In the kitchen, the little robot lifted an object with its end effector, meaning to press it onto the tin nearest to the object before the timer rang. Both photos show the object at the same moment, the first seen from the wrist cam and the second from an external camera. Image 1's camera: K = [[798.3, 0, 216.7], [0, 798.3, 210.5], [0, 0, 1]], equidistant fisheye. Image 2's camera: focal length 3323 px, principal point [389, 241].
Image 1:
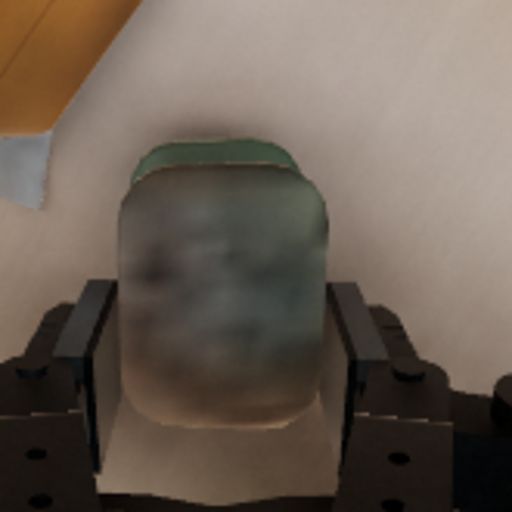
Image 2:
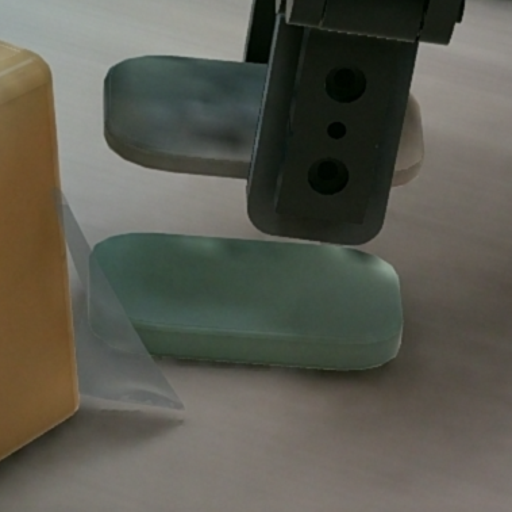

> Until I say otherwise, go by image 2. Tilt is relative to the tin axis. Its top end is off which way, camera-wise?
Toward the camera.
